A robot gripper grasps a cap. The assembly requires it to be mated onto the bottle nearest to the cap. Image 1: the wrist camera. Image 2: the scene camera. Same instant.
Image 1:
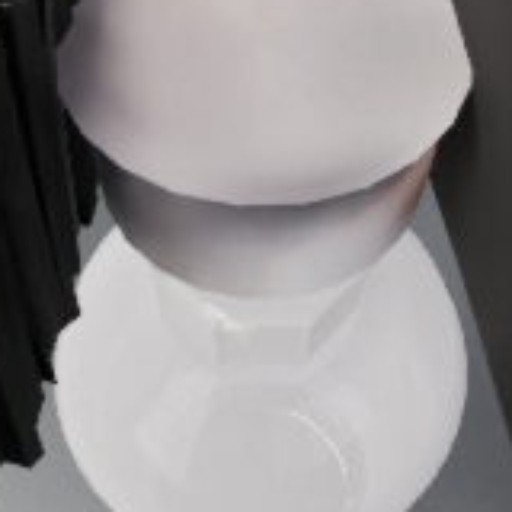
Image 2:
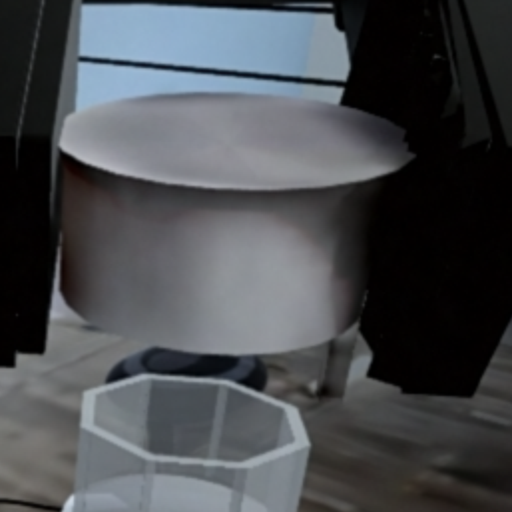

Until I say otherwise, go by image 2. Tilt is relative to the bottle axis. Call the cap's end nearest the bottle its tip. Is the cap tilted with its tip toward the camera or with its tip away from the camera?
It's tilted 5.9° with its tip away from the camera.
